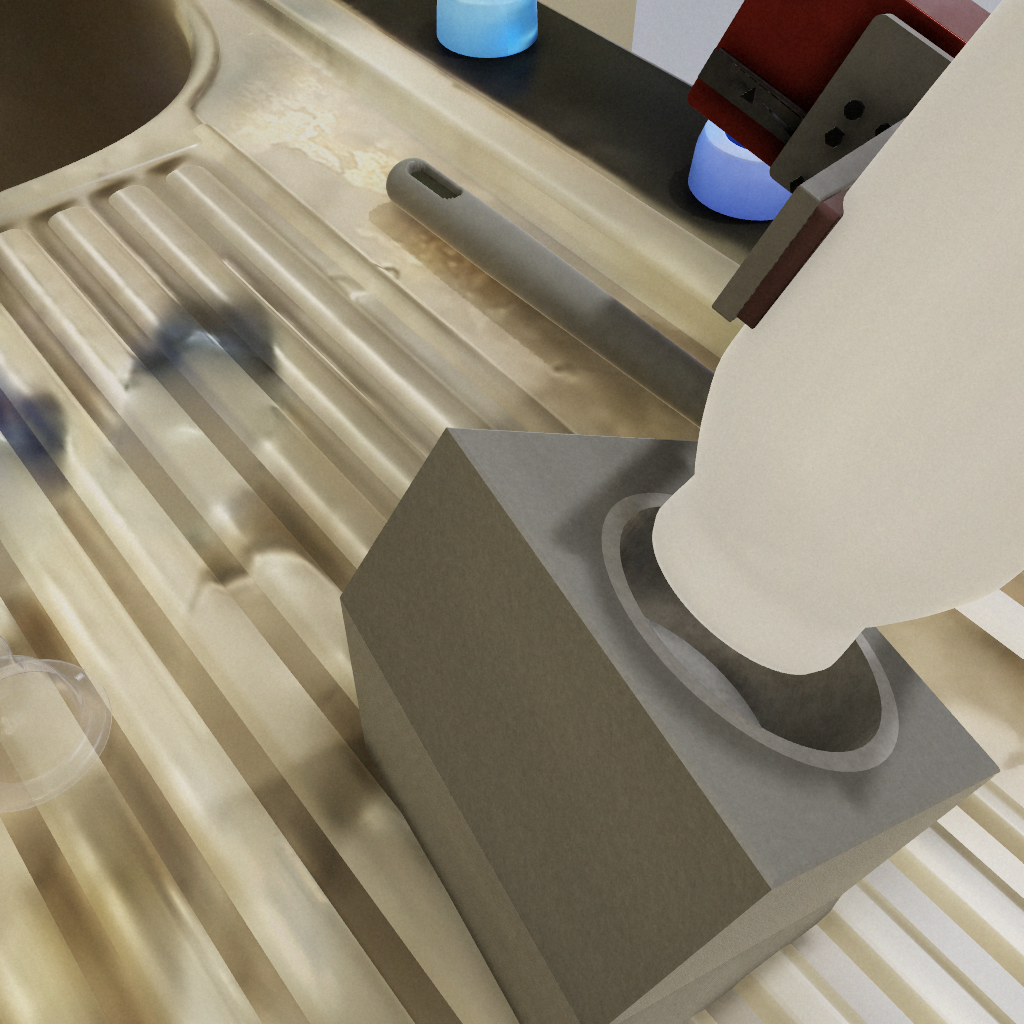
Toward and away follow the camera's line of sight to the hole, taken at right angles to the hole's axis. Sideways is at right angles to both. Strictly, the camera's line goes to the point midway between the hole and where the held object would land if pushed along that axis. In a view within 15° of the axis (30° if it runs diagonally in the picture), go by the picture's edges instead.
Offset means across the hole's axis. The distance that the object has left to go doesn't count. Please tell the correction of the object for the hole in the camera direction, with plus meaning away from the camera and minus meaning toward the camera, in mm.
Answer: +7.6 mm
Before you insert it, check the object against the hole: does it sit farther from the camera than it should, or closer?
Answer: Closer
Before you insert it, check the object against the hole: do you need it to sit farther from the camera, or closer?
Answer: Farther
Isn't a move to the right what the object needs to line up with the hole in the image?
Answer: Yes
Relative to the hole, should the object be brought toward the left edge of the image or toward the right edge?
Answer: It should be brought toward the right edge.
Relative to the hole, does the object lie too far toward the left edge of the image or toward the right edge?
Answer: It lies too far toward the left edge.
